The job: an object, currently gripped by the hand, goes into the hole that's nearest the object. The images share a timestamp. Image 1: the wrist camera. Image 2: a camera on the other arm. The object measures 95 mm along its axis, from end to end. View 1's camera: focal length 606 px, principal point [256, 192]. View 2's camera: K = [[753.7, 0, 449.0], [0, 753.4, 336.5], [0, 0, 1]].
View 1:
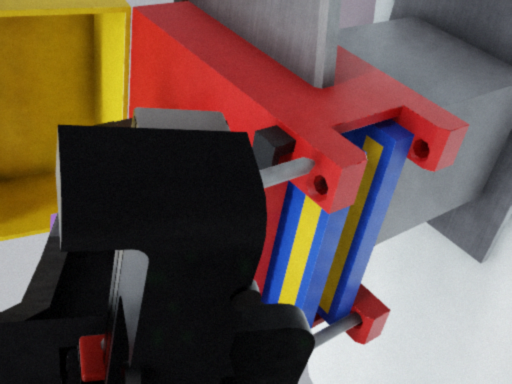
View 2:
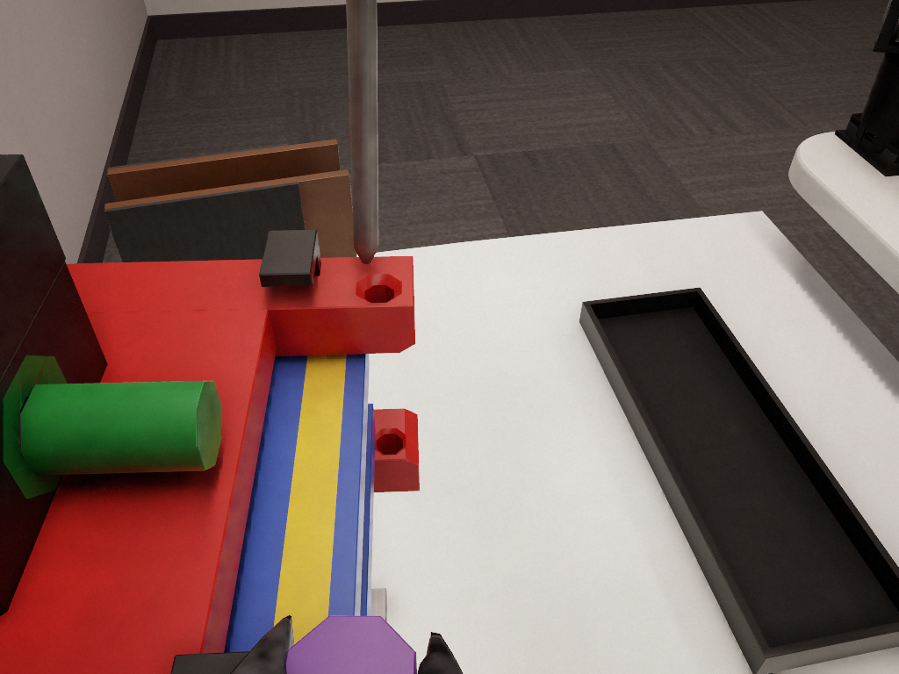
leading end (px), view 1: [313, 162]
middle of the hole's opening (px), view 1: [317, 186]
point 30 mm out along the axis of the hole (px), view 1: [252, 209]
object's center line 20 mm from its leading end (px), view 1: [272, 175]
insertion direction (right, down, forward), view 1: [0.78, -0.27, 0.56]
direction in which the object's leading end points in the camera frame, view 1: [0.75, -0.25, 0.62]
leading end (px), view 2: [366, 262]
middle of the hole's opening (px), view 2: [378, 288]
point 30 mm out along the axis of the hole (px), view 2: [371, 182]
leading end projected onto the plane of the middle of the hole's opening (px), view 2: [366, 266]
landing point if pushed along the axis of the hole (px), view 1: [316, 161]
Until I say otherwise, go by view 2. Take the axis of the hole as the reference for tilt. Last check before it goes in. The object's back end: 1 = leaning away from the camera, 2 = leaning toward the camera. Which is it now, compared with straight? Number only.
1
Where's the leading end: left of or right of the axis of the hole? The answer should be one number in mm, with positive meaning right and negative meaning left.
-2.6
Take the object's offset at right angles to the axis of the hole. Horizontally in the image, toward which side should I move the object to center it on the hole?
The right.
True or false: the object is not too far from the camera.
False
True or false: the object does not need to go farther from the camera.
True
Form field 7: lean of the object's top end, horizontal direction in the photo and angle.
Right, 3°
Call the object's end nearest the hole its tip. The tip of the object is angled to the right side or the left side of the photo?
It is angled to the left side.
